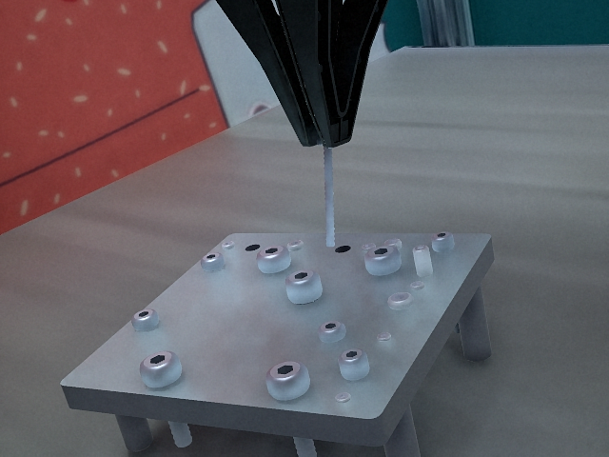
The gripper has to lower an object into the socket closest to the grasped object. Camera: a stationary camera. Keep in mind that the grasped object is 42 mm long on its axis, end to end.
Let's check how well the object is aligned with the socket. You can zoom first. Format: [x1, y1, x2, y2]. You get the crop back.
[260, 160, 400, 300]
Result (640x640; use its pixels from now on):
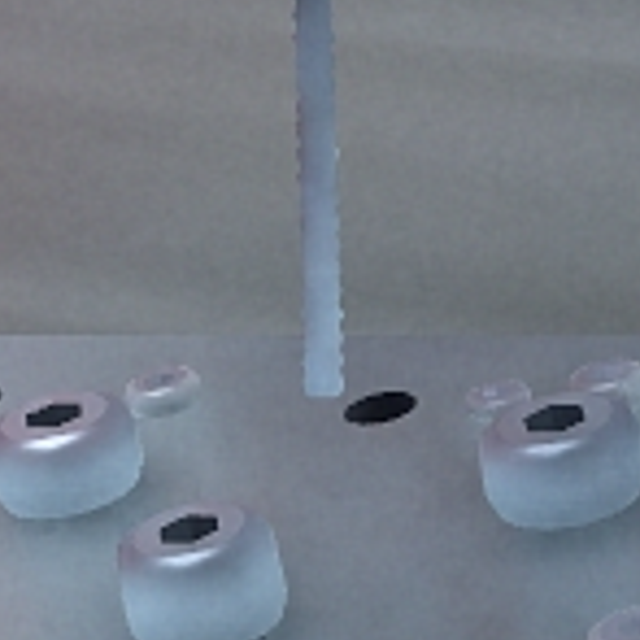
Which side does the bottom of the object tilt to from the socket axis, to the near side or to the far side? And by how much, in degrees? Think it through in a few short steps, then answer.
If it were straight, the object would be seen about 67° from end-on
It's seen about 81° from end-on
Its back end leans 81 - 67 = 14° to the far side, so its bottom points to the near side
Answer: near side, 14°
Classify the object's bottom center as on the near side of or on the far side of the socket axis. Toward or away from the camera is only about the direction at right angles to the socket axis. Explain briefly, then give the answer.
Bottom at (324, 395), socket at (380, 408)
Gap along the axis ≈ 5.0 mm
Pushed straight in, it lands at (336, 450)
Its miss has a component of 31.8 px to the near side
Scale that way ≈ 4.99 px/mm
Offset = 31.8 / 4.99 = 6.4 mm
Answer: near side
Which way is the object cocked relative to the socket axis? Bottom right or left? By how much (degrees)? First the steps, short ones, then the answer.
Bottom at (324, 395)
30 mm back along its center line: (313, 21)
If it were straight, that would be at (246, 48)
The difference has a component of 72.1 px right
At about 12.75 px/mm, that's 72.1 / 12.75 = 5.7 mm
Its back end leans asin(5.7 / 30) = 11° that way, so its bottom points left
Answer: left, 11°
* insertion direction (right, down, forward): [0.21, 0.90, 0.37]
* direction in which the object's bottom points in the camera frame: [0.03, 0.99, 0.13]
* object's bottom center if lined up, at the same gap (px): (368, 353)
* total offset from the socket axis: 7.7 mm
